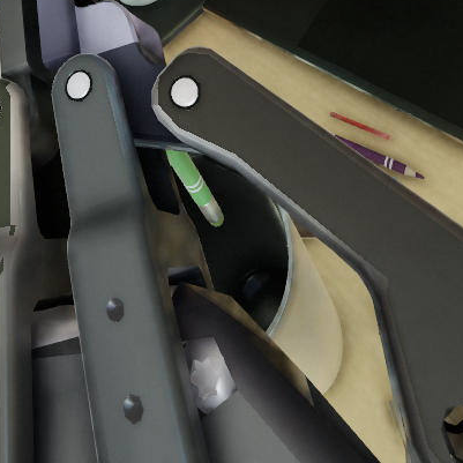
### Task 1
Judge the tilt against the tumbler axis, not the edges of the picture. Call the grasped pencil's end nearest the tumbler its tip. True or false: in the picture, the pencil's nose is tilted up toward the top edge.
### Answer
False

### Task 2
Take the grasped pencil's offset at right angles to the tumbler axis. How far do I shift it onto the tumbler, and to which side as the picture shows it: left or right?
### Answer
13 mm to the left

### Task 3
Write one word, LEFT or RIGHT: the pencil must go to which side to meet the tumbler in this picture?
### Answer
LEFT

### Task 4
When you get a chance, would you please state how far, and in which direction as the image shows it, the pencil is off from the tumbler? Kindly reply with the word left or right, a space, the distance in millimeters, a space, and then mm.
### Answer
right 13 mm

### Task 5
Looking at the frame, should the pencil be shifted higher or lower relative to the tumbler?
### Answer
Lower
